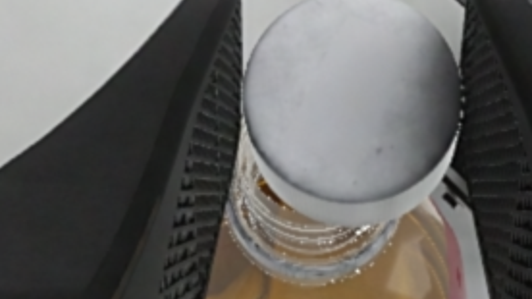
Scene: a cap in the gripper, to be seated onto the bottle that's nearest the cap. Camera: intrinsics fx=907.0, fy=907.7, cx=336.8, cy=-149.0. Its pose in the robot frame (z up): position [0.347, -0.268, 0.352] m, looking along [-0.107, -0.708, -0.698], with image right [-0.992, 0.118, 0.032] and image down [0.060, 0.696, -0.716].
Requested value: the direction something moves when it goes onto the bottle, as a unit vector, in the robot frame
[0.00, 0.00, -1.00]
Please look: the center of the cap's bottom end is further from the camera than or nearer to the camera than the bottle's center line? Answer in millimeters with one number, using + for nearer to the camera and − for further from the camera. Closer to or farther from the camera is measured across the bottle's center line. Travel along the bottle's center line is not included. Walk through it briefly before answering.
Leading end at (352, 119), bottle at (313, 146)
Gap along the axis ≈ 12.2 mm
Pushed straight on, it lands at (349, 159)
Its miss has a component of 10.7 px nearer to the camera
Scale that way ≈ 6.01 px/mm
Offset = 10.7 / 6.01 = 1.8 mm
So: 1.8
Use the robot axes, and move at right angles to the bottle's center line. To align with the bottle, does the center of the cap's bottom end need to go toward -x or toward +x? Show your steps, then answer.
Move to the right ≈ -5.7 mm, along [-0.99, 0.17, 0.00]
Move further from the camera ≈ 1.8 mm, along [-0.17, -0.99, 0.00]
x: -5.7 × -0.99 + 1.8 × -0.17 = 5.3 mm
So: +x
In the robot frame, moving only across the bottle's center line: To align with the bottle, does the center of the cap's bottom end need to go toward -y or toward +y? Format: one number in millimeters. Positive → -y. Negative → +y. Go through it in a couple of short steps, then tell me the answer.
Move to the right ≈ -5.7 mm, along [-0.99, 0.17, 0.00]
Move further from the camera ≈ 1.8 mm, along [-0.17, -0.99, 0.00]
y: -5.7 × 0.17 + 1.8 × -0.99 = -2.8 mm
So: 2.8
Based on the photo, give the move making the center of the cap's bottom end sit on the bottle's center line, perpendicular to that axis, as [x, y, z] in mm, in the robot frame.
[5.3, -2.7, 0.0]
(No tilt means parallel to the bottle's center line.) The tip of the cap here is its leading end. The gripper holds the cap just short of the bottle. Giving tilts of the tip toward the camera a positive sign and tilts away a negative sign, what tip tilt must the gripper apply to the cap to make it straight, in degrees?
+9°
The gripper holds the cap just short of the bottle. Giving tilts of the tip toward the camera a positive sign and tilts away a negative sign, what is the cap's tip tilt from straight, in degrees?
-9°
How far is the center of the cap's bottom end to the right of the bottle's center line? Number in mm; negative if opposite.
5.7
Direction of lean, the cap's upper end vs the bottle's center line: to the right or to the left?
left
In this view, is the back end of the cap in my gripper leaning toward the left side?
Yes
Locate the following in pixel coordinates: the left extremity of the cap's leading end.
(249, 114)
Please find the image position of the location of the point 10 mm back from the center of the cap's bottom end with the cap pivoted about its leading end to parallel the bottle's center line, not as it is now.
(355, 82)
